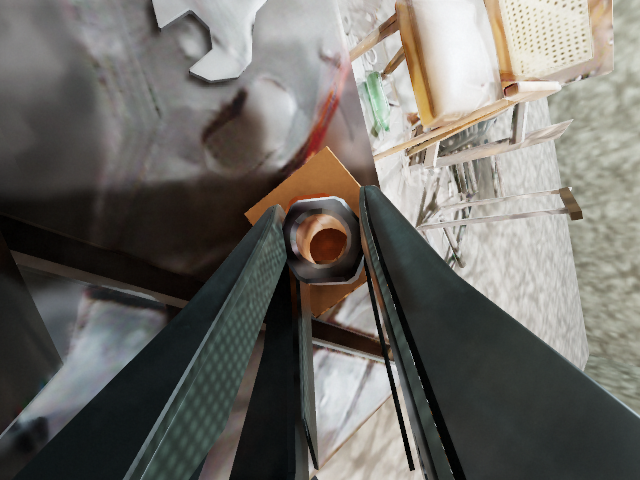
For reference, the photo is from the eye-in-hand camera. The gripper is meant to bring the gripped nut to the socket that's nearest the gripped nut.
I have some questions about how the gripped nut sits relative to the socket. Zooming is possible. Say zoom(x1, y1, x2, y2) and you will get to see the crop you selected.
zoom(220, 130, 420, 330)
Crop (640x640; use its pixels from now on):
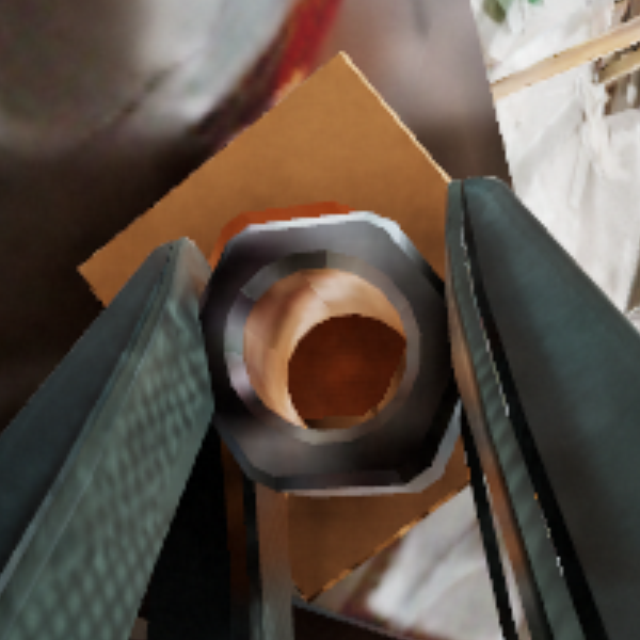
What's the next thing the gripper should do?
Tilt the gripped nut's tail end 7.2 degrees down in the image, pivoting on its leading end. Shift the gripped nut 6.9 mm left and 8.0 mm up in the image. Then guide it straight in.
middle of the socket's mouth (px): (300, 310)
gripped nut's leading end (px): (355, 381)
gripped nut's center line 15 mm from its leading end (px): (321, 345)
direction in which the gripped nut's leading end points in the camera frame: [0.21, 0.22, 0.95]
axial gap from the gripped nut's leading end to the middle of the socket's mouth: 7.3 mm
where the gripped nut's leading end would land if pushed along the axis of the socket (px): (365, 385)
